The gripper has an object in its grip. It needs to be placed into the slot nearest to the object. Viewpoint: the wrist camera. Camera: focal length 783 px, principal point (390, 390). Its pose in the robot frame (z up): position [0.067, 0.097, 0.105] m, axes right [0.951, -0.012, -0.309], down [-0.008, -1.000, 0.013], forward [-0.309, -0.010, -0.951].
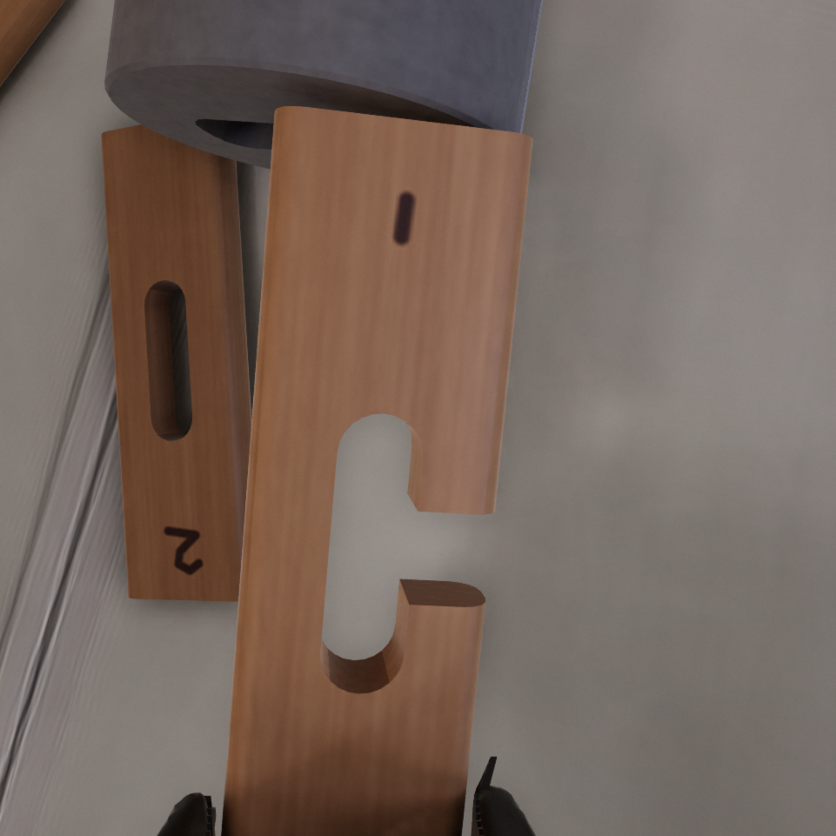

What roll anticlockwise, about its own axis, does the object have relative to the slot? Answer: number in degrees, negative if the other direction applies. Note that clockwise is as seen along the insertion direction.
-24.9
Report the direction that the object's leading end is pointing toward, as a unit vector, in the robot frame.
[0.12, 0.99, 0.04]
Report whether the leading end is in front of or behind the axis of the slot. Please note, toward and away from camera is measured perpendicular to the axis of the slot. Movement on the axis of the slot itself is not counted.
in front
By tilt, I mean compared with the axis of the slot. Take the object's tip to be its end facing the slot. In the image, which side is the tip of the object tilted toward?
Left
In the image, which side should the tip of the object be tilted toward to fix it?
Right
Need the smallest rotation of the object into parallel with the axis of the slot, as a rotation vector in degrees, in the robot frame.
[-2, 0, -3]
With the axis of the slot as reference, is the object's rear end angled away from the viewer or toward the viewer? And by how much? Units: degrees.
1.2° away
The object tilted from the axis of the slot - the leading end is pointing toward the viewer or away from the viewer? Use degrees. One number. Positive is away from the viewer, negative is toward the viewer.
-1.2
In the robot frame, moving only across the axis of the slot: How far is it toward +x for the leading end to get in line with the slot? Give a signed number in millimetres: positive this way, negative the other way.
-17.3
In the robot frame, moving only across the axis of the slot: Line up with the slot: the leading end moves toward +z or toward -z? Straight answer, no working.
-z
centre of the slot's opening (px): (316, 140)
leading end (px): (404, 129)
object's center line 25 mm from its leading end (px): (384, 359)
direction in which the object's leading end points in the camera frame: [0.09, -0.99, -0.09]
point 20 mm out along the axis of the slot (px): (295, 289)
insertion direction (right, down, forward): [0.15, -0.99, -0.06]
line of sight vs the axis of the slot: 76.9°
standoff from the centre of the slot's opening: 2.1 mm
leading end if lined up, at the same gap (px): (313, 156)
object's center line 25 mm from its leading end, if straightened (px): (370, 358)
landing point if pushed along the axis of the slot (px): (407, 109)
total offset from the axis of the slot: 23.4 mm
